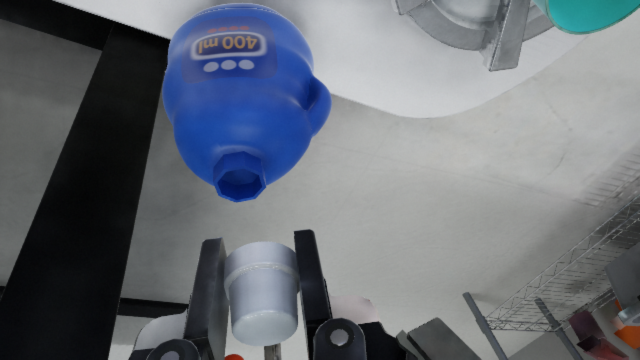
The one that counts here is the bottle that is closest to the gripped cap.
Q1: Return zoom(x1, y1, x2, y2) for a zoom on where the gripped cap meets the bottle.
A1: zoom(100, 110, 350, 360)
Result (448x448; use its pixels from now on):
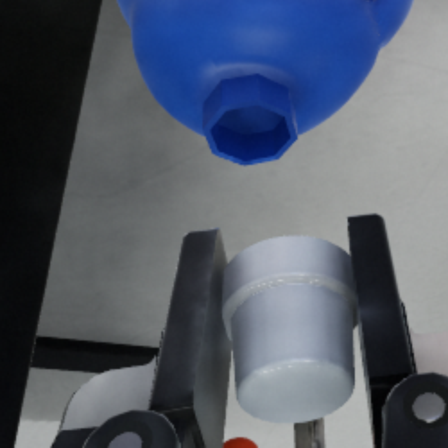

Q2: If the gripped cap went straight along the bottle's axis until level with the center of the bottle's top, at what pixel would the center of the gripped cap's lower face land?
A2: x=282, y=148

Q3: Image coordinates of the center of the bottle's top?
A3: x=250, y=134

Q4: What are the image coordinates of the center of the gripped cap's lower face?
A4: x=290, y=278

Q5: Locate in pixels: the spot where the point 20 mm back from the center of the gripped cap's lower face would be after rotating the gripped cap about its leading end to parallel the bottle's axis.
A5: x=296, y=380

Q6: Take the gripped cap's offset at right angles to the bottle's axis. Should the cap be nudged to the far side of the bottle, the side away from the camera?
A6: No

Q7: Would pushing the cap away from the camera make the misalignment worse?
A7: Yes

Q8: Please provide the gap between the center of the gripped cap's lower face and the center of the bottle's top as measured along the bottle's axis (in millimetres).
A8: 33.4 mm

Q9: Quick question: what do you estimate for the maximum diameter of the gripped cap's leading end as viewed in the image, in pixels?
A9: 136 px

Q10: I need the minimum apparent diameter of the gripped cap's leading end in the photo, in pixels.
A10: 84 px

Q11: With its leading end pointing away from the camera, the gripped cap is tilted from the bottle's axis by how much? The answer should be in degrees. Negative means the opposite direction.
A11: 4
